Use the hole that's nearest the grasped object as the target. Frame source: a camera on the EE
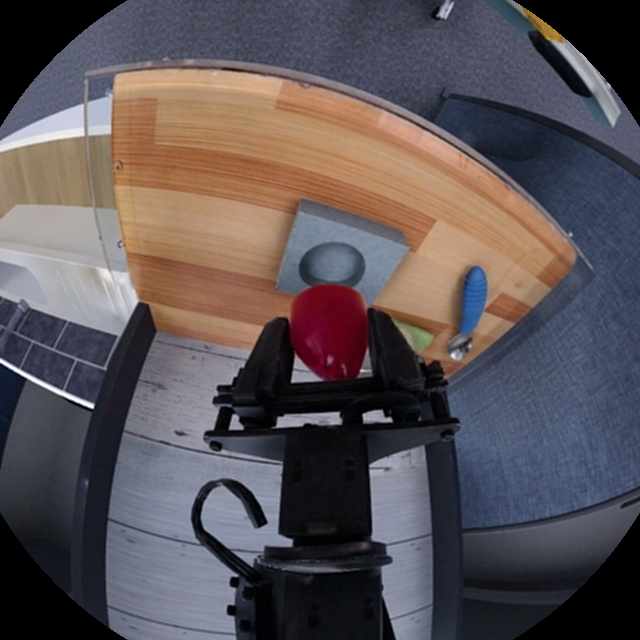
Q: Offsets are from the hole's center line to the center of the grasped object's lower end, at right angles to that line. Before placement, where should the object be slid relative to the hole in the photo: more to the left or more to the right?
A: It should be slid more to the right.
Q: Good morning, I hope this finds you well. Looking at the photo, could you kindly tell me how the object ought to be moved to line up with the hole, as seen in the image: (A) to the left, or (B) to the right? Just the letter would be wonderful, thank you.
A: B
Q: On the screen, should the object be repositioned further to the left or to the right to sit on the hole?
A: It should be repositioned further to the right.
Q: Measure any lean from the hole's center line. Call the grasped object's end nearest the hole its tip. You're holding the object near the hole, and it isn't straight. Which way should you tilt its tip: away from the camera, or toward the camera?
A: away
